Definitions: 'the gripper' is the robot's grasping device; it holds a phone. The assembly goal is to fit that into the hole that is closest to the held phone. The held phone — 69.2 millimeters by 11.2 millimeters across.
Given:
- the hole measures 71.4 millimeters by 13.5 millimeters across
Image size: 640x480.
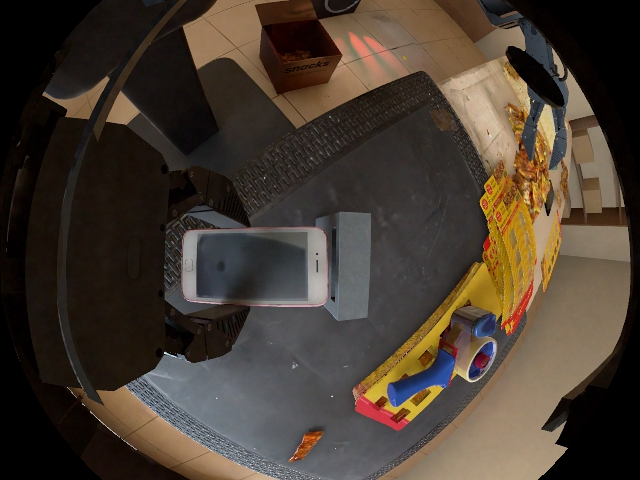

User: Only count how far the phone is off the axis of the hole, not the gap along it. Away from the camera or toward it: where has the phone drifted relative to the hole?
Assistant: Toward it
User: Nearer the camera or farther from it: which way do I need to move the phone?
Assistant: Farther from it.
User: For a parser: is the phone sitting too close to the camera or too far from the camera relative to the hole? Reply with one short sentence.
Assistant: It is too close to the camera.
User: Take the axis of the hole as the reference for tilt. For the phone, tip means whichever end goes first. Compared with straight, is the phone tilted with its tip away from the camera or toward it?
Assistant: It's tilted with its tip toward the camera.
